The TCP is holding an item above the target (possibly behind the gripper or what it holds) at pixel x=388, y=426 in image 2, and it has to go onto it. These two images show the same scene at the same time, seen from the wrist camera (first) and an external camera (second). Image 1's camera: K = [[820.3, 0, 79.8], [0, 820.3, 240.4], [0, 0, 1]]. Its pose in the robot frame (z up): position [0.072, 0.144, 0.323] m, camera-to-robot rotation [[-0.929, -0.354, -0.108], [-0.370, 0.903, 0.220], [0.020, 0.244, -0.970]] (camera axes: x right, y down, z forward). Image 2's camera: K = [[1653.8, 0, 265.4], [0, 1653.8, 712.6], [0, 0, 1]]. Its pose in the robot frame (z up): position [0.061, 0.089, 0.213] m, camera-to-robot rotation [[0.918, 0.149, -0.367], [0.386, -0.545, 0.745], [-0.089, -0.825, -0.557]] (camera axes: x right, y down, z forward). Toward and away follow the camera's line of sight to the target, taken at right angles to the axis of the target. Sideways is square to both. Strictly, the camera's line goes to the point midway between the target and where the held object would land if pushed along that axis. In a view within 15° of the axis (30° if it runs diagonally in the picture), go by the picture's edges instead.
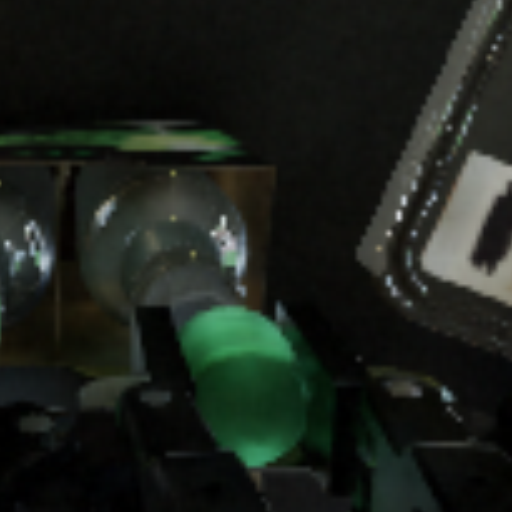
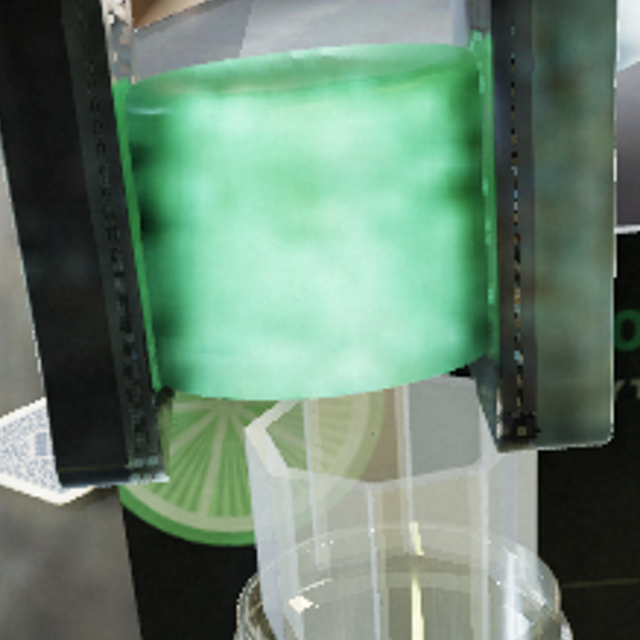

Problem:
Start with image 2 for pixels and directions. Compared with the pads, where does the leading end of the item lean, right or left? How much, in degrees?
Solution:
right, 1 degree

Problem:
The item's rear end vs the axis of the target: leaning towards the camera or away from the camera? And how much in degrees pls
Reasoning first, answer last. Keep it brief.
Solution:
If it were straight, the item would be seen about 68° from end-on
It's seen about 75° from end-on
Its rear end leans 75 - 68 = 7° away from the camera, so its leading end points towards the camera
Final answer: away, 7 degrees

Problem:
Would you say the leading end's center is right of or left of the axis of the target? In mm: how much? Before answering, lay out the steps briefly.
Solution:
Leading end at (323, 348), target at (388, 426)
Gap along the axis ≈ 4.5 mm
Pushed straight on, it lands at (327, 407)
Its miss has a component of 59.4 px left
Scale that way ≈ 14.11 px/mm
Offset = 59.4 / 14.11 = 4.2 mm
Final answer: left, 4.2 mm

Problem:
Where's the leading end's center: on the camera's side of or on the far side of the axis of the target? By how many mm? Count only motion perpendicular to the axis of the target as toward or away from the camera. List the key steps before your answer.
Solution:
Image 2: leading end at (323, 348), target at (388, 426)
Image 1: leading end at (225, 362), target at (201, 336)
Let g be the gap along the axis, d the offset away from image 2's camera, and s the offset to the right in image 2
s ≈ -4.2 mm
In image 2 it looks 5.7 mm out along the axis: 0.91 g + 0.41 d + 0.01 s = 5.7
In image 1 it looks 6.7 mm out along the axis: 0.39 g + 0.84 d - 0.39 s = 6.7
Solving: g = 4.5 mm, d = 3.9 mm
Final answer: far side, 3.9 mm
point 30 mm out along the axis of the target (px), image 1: (230, 399)
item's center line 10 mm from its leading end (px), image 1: (235, 388)
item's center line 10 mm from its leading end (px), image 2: (309, 202)
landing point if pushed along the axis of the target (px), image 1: (220, 354)
